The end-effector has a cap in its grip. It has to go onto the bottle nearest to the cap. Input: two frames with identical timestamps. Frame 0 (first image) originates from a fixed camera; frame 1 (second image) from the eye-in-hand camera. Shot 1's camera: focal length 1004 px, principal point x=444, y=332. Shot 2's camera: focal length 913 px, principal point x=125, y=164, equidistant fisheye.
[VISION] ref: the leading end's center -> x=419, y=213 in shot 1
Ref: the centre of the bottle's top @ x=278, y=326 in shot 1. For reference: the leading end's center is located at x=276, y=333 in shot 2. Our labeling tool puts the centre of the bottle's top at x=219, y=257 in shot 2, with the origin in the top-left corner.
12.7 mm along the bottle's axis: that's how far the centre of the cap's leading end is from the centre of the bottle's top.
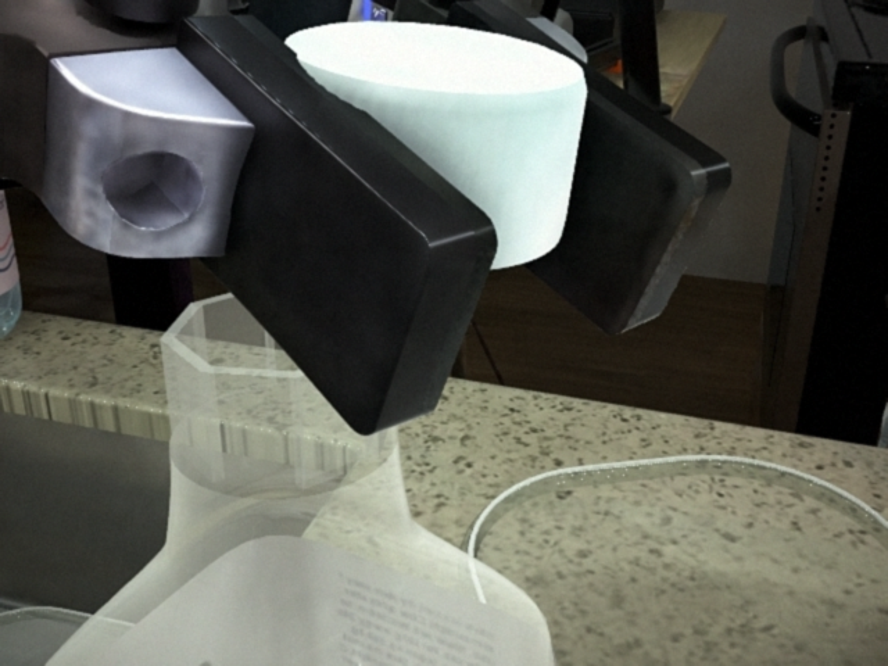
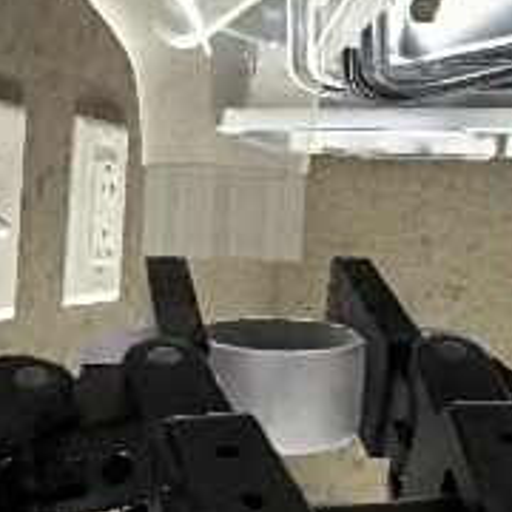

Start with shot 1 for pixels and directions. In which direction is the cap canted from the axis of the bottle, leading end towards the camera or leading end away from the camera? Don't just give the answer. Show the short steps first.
If it were straight, the cap would be seen about 72° from end-on
It's seen about 70° from end-on
Its tail end leans 72 - 70 = 2° towards the camera, so its leading end points away from the camera
So: Away

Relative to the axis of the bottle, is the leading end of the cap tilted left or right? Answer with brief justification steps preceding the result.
Leading end at x=419, y=213
10 mm back along its center line: x=428, y=119
If it were straight, that would be at x=419, y=118
The difference has a component of 8.2 px right
At about 9.87 px/mm, that's 8.2 / 9.87 = 0.8 mm
Its tail end leans asin(0.8 / 10) = 5° that way, so its leading end points left
So: Left

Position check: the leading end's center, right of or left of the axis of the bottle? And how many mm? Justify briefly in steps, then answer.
Leading end at x=419, y=213, bottle at x=278, y=326
Gap along the axis ≈ 12.7 mm
Pushed straight on, it lands at x=419, y=322
Its miss has a component of 141.1 px right
Scale that way ≈ 9.12 px/mm
Offset = 141.1 / 9.12 = 15.5 mm
So: Right, 15.5 mm
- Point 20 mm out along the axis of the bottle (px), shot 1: x=267, y=146
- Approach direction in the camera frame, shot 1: [-0.01, 0.90, 0.43]
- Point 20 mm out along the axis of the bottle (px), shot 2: x=211, y=384
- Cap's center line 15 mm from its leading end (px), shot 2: x=272, y=418
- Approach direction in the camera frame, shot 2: [0.06, -1.00, 0.06]
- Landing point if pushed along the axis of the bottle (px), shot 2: x=281, y=258

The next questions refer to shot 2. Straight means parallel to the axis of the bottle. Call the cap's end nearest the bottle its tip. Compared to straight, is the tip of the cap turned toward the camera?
Yes

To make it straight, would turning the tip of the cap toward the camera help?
No
